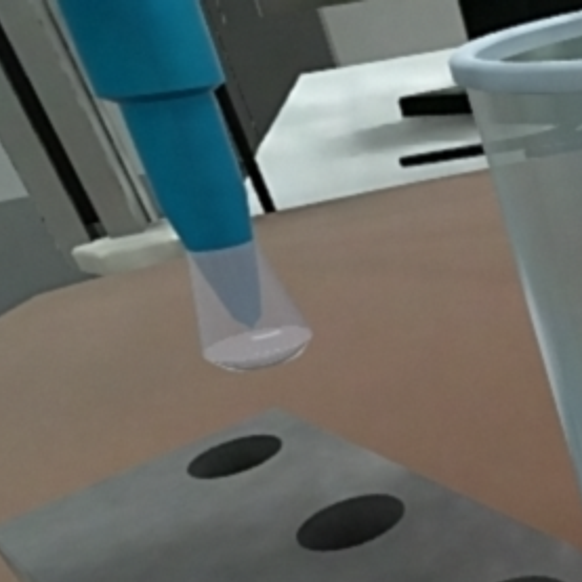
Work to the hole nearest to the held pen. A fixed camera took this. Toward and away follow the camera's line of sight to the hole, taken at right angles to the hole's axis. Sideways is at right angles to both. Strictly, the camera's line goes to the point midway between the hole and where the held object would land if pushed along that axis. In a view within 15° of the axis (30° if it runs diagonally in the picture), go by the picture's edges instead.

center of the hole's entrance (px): (351, 521)
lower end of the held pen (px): (263, 356)
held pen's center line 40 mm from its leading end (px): (144, 43)
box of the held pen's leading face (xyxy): [212, 340, 313, 374]
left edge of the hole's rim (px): (296, 540)
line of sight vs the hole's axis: 64.1°
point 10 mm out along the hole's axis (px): (327, 466)
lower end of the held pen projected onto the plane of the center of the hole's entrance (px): (334, 515)
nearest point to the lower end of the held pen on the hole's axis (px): (281, 361)

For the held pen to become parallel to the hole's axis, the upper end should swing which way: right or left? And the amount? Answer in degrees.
left, 3.2°

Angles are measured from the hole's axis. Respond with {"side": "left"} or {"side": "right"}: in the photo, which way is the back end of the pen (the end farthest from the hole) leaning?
{"side": "right"}

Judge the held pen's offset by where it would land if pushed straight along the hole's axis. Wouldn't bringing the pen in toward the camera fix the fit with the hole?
Yes

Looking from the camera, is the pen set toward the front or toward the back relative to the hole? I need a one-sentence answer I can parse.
It is set toward the back.
